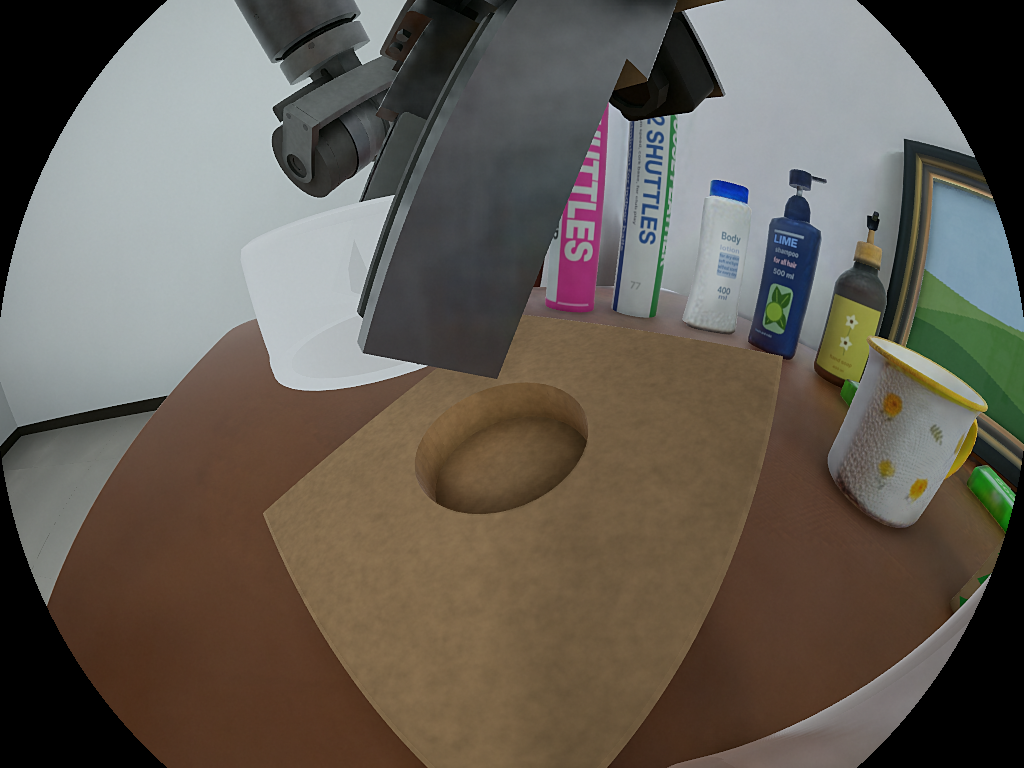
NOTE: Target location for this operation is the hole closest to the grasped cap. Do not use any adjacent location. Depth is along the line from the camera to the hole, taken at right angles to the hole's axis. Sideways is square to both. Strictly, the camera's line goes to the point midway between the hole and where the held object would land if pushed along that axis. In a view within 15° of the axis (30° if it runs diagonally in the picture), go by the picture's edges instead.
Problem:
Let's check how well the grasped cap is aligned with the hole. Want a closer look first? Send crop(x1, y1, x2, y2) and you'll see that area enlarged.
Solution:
crop(150, 170, 670, 690)
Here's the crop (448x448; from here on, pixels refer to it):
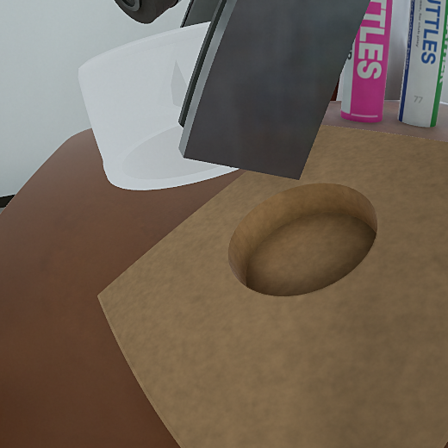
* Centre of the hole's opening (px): (299, 230)
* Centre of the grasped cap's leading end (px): (202, 137)
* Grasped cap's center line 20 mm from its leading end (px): (180, 37)
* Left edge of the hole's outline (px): (228, 263)
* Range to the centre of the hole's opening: 8.1 cm
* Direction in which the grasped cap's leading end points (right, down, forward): [0.11, 0.87, 0.48]
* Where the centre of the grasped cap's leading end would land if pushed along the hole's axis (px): (262, 254)
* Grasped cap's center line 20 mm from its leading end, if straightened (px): (161, 43)
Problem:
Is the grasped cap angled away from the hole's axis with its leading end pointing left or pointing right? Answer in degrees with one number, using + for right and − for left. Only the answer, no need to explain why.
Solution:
-10
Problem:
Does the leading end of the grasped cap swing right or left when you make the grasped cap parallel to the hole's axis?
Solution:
Right
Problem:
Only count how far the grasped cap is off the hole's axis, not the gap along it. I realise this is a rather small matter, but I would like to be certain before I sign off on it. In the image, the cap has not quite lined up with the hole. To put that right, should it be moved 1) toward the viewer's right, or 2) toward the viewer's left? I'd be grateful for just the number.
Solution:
1
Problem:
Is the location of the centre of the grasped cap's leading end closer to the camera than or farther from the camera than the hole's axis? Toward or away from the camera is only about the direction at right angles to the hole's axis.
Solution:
Closer
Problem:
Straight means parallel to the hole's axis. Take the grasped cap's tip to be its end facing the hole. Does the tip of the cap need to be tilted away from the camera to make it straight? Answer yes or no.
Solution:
yes
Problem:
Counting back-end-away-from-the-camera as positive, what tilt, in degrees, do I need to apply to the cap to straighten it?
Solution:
-2 degrees
